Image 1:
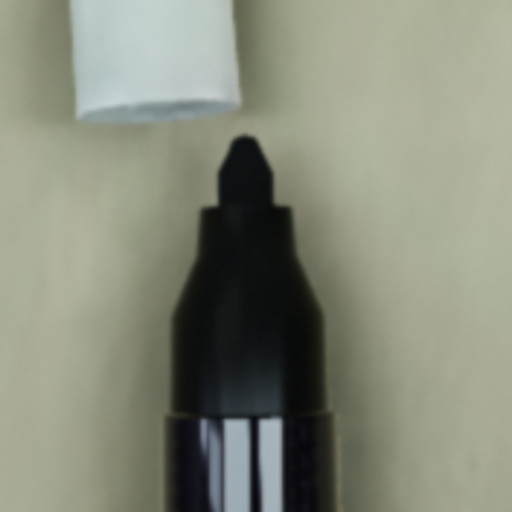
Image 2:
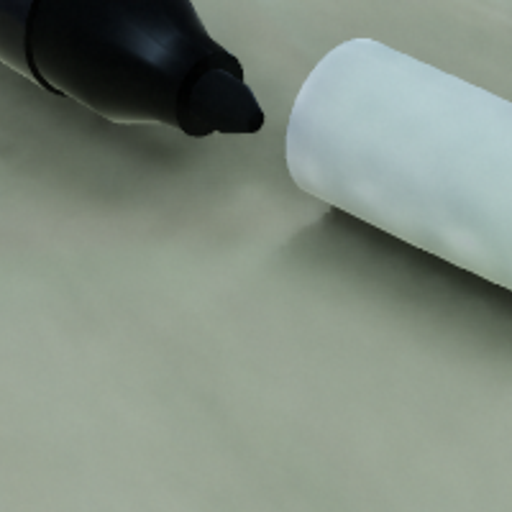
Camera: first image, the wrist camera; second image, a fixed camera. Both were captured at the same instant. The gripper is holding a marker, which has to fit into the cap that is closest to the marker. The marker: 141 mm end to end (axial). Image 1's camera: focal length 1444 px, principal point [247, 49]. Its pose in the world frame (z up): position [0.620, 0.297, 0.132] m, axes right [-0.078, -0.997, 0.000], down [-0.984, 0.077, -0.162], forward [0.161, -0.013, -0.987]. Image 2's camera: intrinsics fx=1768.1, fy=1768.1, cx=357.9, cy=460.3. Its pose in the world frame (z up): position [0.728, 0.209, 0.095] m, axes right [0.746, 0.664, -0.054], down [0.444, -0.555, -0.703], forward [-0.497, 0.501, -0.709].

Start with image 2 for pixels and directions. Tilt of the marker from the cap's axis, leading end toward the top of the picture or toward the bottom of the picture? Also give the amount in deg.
down, 4°

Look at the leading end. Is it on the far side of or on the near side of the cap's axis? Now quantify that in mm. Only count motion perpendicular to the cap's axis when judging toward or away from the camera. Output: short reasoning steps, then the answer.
Image 2: leading end at [259, 124], cap at [341, 117]
Image 1: leading end at [244, 134], cap at [159, 111]
Let g be the gap along the axis, d the offset away from image 2's camera, and s the offset downward in image 2
s ≈ 3.6 mm
In image 2 it looks 6.2 mm out along the axis: 0.82 g - 0.58 d + 0.01 s = 6.2
In image 1 it looks 2.4 mm out along the axis: 0.99 g + 0.09 d + 0.09 s = 2.4
Solving: g = 2.7 mm, d = -6.8 mm
Answer: near side, 6.8 mm

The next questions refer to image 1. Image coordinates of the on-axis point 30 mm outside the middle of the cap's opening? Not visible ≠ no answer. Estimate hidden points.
[183, 463]

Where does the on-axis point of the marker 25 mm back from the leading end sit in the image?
[249, 433]

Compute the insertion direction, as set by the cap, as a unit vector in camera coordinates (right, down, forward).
[-0.08, -0.98, 0.16]

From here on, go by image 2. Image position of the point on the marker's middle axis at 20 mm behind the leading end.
[111, 36]

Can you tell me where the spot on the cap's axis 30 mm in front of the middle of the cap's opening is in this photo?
[111, 9]

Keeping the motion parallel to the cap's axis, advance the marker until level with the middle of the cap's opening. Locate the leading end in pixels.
[282, 135]

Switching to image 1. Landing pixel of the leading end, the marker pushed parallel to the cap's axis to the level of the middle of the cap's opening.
[242, 102]
